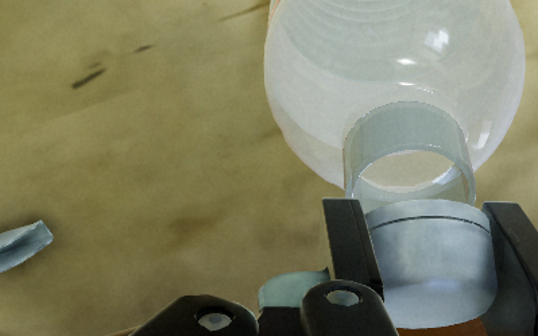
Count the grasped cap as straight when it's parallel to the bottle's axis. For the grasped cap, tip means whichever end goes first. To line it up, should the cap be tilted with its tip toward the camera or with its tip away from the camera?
Tilt it 25° with its tip away from the camera.

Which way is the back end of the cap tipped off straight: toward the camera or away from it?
The back end is tipped away from the camera.

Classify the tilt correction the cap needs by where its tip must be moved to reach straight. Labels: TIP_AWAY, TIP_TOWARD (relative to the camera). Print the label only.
TIP_AWAY
